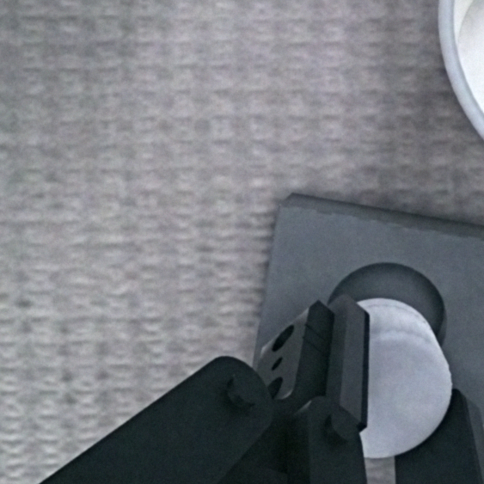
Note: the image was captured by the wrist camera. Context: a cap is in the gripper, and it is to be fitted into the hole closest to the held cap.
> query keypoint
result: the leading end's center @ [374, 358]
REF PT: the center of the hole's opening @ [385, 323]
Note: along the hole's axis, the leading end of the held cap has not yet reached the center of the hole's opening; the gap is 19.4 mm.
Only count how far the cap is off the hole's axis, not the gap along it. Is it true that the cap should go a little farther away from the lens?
No
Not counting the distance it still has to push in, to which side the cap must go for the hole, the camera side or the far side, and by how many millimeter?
To the camera side, 2 mm.
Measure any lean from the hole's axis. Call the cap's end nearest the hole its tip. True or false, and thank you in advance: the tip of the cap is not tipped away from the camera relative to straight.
True
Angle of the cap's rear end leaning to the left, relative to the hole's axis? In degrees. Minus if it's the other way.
-11
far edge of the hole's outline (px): [381, 383]
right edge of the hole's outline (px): [447, 326]
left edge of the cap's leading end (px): [309, 361]
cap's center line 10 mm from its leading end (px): [380, 379]
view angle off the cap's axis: 30°
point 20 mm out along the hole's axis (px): [384, 351]
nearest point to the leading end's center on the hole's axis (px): [384, 350]
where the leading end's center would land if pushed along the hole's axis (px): [376, 330]
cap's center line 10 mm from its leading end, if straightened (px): [372, 375]
